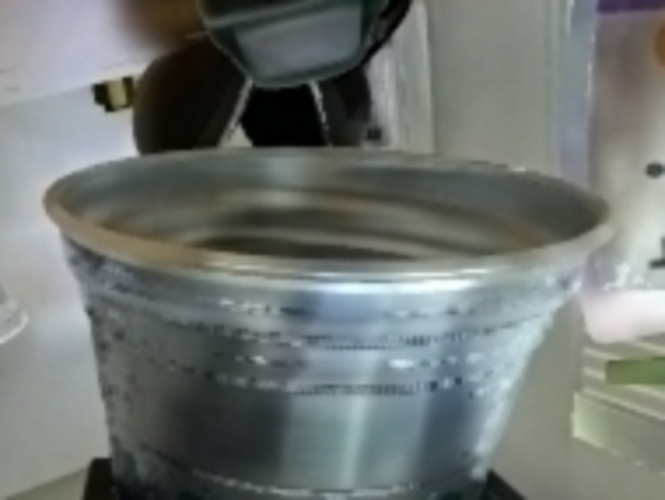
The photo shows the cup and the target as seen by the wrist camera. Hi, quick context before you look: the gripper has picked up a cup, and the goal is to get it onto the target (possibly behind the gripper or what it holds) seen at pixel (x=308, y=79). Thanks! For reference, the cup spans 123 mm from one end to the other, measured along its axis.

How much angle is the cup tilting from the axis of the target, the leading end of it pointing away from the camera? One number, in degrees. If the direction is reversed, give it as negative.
-1.7
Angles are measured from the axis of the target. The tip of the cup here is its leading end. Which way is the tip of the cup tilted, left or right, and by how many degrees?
Right, 12.9 degrees
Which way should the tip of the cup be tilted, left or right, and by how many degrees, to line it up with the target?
Left, 12.9 degrees
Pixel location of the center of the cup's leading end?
(311, 183)
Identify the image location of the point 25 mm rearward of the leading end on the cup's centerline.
(300, 312)
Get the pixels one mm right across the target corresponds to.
6.2
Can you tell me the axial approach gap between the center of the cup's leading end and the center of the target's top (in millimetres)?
17.3 mm
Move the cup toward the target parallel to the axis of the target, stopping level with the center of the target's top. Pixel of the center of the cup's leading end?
(297, 81)
